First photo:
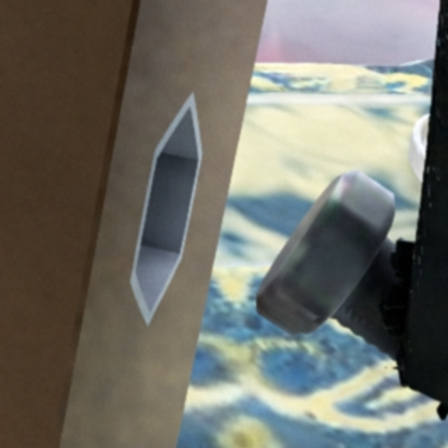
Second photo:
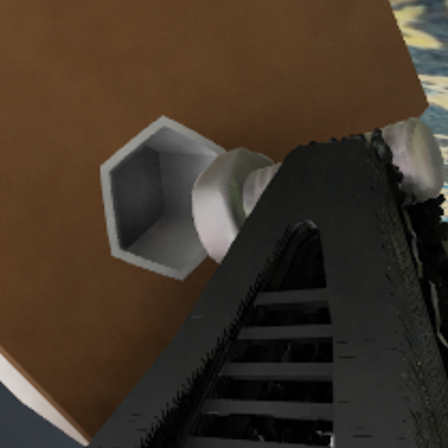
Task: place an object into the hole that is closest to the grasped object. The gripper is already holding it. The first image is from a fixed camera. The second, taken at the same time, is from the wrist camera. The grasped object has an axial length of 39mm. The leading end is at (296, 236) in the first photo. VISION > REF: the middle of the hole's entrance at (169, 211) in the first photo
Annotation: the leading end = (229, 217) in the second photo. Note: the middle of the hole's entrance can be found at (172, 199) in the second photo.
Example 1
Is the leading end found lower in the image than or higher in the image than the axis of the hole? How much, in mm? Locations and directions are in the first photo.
0 mm
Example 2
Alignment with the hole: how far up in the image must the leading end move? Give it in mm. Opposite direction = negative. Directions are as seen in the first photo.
0
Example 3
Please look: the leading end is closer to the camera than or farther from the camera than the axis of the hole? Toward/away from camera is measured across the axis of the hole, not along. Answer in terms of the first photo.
closer
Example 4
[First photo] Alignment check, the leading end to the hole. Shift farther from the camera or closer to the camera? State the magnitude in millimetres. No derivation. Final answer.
2 mm farther
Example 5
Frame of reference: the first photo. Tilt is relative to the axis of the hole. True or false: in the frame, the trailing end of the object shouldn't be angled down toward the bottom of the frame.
True
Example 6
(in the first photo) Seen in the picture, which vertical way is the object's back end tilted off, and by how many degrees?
Down, 22°
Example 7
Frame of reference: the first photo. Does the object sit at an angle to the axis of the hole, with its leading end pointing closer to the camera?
yes
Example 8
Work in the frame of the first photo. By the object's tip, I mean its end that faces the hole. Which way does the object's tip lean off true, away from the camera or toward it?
Toward
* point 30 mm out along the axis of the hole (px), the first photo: (402, 261)
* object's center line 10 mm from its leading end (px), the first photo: (363, 281)
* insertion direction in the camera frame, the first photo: [-0.95, -0.22, 0.21]
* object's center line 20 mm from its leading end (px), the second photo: (325, 188)
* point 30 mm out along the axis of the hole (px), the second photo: (277, 216)
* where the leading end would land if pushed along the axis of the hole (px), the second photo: (175, 208)
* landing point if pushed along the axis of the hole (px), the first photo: (167, 208)
